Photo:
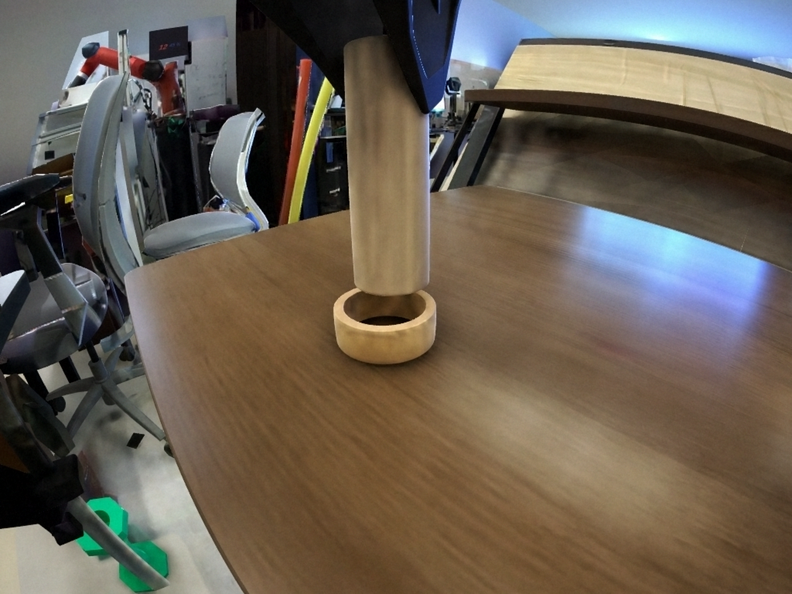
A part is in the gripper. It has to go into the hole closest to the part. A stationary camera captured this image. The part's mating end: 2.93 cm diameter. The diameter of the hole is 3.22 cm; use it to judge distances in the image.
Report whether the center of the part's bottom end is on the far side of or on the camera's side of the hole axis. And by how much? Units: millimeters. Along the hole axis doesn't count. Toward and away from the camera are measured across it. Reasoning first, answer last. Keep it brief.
Lower end at [391, 281], hole at [384, 304]
Gap along the axis ≈ 8.4 mm
Pushed straight in, it lands at [392, 300]
Its miss has a component of 3.3 px away from the camera
Scale that way ≈ 1.15 px/mm
Offset = 3.3 / 1.15 = 2.9 mm
So: Far side, 2.9 mm
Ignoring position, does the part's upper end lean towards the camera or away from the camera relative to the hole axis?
Away
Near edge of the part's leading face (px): [392, 296]
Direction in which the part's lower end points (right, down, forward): [0.03, 0.91, 0.41]
